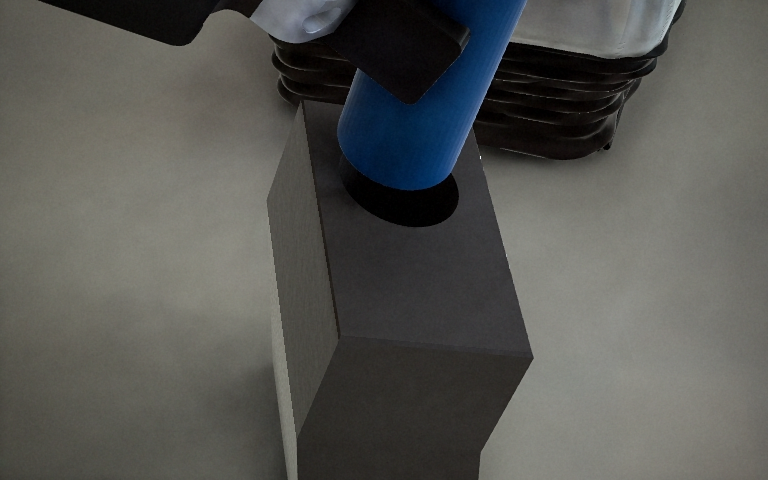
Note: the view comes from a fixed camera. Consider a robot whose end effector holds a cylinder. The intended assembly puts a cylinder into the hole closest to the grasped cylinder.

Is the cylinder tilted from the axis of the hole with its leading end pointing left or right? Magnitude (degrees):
0°
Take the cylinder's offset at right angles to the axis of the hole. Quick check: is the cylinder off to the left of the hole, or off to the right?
It's off to the left.
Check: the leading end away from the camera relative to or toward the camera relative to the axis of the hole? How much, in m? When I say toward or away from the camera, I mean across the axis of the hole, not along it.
away, 0.001 m
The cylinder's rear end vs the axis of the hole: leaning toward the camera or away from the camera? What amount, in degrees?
toward, 4°
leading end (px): [395, 144]
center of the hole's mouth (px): [399, 180]
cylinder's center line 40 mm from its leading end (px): [447, 17]
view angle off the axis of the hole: 50°
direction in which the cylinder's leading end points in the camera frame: [-0.27, 0.64, 0.72]
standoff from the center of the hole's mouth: 0.009 m
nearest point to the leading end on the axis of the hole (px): [410, 152]
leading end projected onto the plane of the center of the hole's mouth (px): [384, 172]
